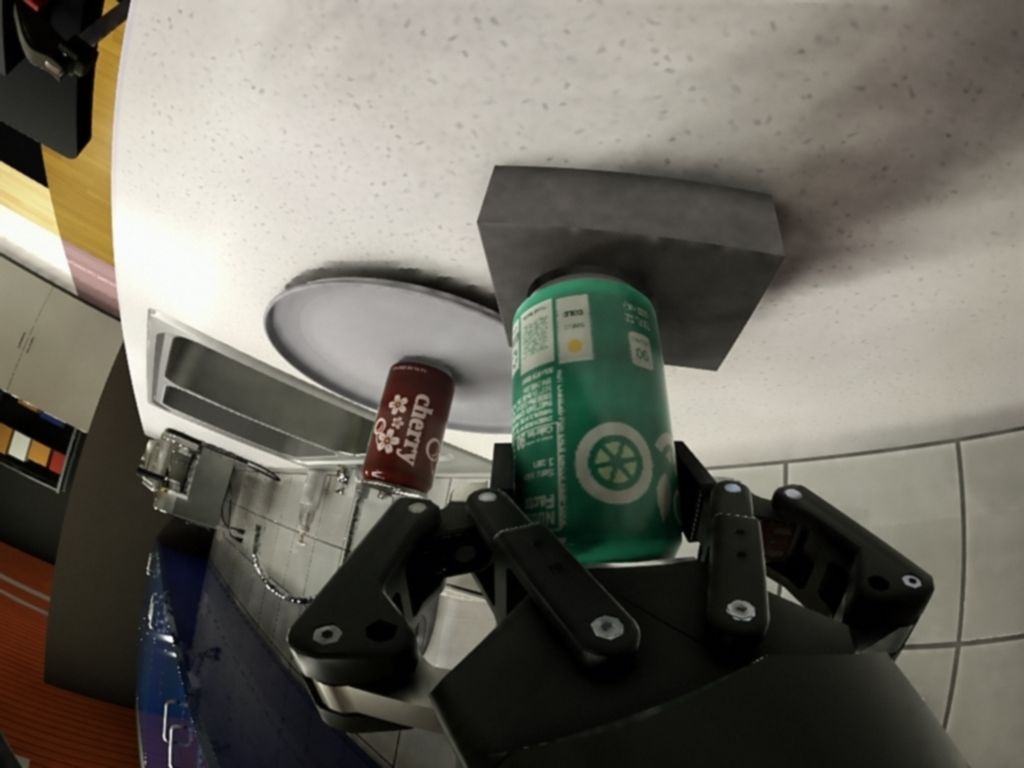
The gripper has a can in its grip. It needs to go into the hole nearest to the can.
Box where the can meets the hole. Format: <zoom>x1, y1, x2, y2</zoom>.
<zoom>290, 130, 870, 710</zoom>
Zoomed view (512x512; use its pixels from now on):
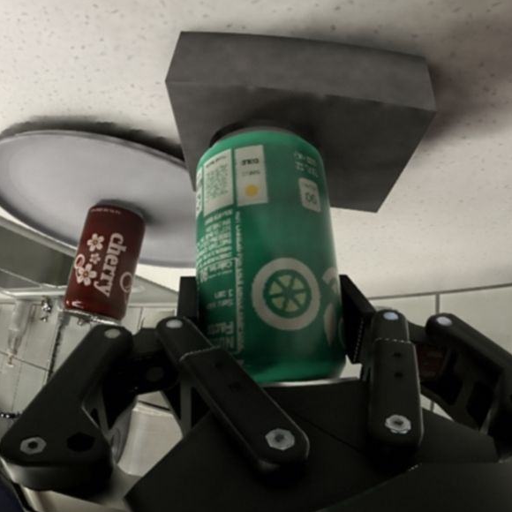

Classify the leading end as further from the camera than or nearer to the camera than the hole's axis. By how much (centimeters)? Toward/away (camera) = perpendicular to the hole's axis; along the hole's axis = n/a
1.3 cm nearer

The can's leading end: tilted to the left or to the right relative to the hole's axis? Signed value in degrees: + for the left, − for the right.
10

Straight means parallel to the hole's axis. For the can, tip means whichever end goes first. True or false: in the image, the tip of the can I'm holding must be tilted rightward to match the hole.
True

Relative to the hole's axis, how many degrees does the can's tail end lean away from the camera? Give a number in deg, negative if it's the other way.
-1

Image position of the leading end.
(258,156)

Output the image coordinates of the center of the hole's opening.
(266,155)

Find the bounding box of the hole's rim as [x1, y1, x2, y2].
[209, 119, 324, 184]

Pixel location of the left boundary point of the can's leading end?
(207,157)

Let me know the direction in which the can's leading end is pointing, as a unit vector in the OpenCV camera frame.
[0.01, -0.91, 0.41]

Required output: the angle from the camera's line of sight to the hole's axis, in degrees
57

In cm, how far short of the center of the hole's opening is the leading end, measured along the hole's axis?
0.9 cm

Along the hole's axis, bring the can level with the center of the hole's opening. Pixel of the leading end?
(260,140)
